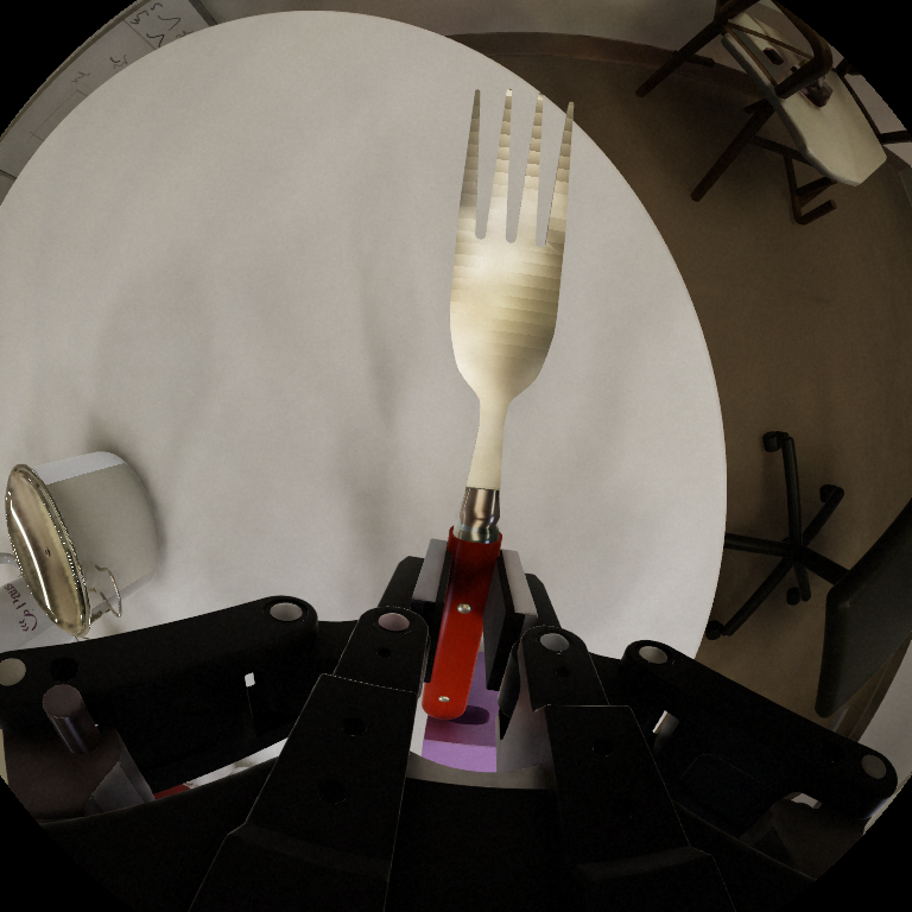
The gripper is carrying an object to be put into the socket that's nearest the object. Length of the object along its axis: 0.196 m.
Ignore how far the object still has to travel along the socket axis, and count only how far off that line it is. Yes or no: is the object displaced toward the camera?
Yes
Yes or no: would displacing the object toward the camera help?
No
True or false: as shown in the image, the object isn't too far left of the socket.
False
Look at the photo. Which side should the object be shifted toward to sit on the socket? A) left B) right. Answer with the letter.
B
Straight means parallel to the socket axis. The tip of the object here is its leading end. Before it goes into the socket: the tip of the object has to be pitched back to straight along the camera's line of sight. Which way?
Toward the lens
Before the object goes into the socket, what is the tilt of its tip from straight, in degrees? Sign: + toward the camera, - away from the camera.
-11°
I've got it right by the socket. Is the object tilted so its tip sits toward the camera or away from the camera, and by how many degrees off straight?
Tip away from the camera, 11°
